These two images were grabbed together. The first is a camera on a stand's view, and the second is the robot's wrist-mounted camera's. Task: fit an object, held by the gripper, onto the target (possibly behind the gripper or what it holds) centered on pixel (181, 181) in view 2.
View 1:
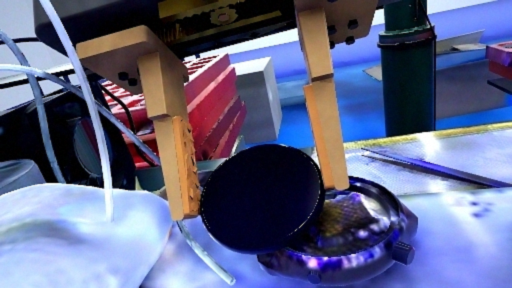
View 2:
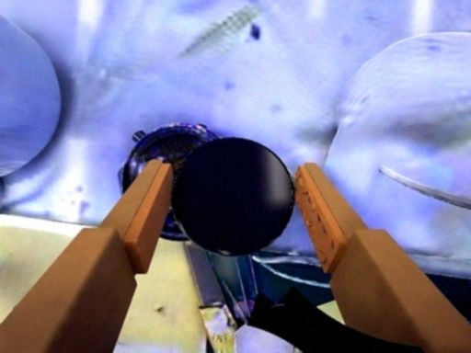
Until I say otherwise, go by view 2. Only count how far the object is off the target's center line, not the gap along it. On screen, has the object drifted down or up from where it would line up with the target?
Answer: Down
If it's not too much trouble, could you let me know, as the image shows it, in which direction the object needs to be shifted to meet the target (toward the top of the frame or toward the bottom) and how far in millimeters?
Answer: Toward the top of the frame, 4 mm
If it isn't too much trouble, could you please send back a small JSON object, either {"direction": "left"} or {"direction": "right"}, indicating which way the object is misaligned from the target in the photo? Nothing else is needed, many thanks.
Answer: {"direction": "right"}
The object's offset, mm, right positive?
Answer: 22 mm
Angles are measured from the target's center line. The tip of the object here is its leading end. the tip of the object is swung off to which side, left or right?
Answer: left
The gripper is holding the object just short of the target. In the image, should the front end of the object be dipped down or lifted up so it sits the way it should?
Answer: up
